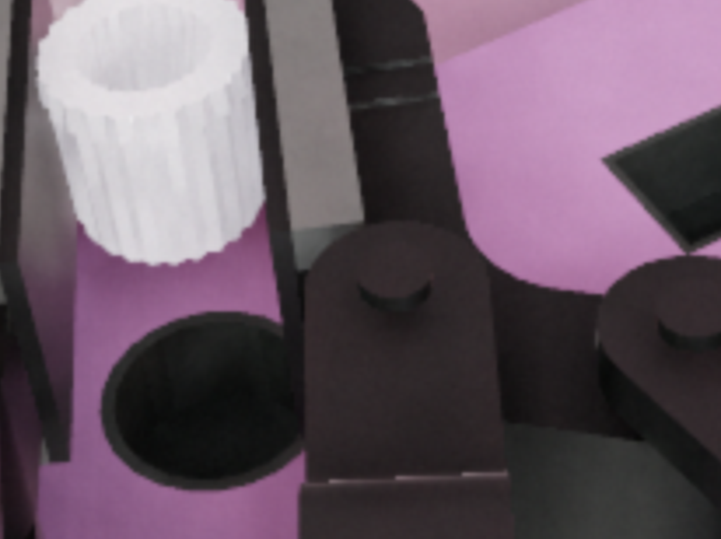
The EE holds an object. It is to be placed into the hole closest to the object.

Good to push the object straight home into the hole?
Not yet. Swing the object's tail end 4 degrees toward the camera, pivoting on its leading end. Move the object 7.9 mm toward the camera. Then push it straight in.

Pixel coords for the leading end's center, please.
(173, 208)

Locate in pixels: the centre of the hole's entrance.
(213, 398)

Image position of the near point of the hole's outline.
(230, 477)

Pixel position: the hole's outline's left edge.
(114, 418)

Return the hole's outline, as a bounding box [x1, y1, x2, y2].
[113, 321, 314, 479]

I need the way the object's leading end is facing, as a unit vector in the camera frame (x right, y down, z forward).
[0.18, 0.74, 0.65]

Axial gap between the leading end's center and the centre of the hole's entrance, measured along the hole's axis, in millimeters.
15.5 mm

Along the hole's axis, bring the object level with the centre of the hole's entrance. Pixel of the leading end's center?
(199, 329)

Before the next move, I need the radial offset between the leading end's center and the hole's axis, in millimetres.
7.9 mm
